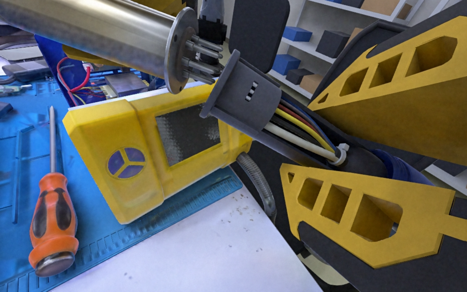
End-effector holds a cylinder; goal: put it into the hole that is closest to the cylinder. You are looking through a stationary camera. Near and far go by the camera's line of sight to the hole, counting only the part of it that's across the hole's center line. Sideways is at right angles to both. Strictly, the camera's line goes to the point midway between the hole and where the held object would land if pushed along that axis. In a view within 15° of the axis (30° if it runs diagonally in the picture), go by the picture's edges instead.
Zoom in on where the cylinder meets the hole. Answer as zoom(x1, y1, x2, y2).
zoom(60, 0, 290, 230)
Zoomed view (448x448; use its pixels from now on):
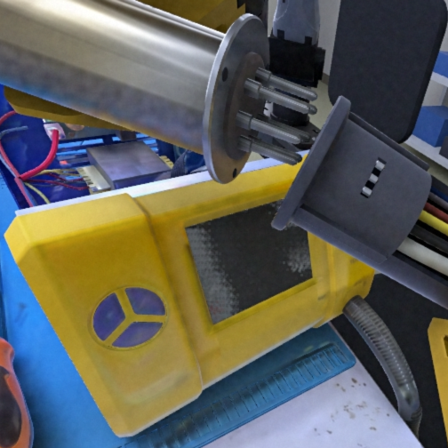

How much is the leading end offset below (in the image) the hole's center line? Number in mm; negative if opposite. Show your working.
Leading end at (307, 131), hole at (303, 162)
Gap along the axis ≈ 2.0 mm
Pushed straight in, it lands at (317, 137)
Its miss has a component of 28.3 px up in the image
Scale that way ≈ 5.17 px/mm
Offset = 28.3 / 5.17 = 5.5 mm
Answer: -5.5

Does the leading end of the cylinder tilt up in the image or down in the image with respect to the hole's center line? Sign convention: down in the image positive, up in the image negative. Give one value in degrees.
-12

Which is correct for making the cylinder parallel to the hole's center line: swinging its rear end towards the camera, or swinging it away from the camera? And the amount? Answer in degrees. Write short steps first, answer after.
If it were straight, the cylinder would be seen about 91° from end-on
It's seen about 98° from end-on
Its rear end leans 98 - 91 = 7° away from the camera, so its leading end points towards the camera
Answer: towards, 7 degrees

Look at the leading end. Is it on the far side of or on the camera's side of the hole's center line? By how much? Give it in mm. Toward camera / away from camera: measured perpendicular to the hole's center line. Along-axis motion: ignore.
Unclear from this view: probably between 23.0 mm to the camera's side and 2.0 mm to the far side. A closer look or another angle would help.
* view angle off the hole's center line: 90 degrees
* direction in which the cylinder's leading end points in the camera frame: [0.95, 0.32, 0.06]
